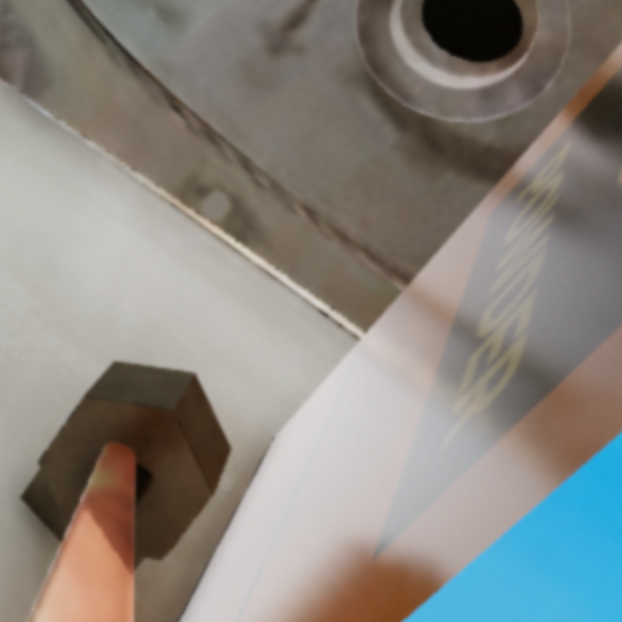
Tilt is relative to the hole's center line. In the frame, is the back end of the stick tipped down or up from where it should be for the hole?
down
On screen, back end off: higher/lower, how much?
Lower, 3°
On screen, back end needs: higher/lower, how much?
Higher, 3°
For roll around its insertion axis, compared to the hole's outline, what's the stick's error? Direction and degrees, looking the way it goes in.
Counterclockwise 15°
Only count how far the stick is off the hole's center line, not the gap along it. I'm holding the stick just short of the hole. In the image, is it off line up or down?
up
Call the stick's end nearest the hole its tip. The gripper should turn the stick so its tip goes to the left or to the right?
So the tip goes to the right.
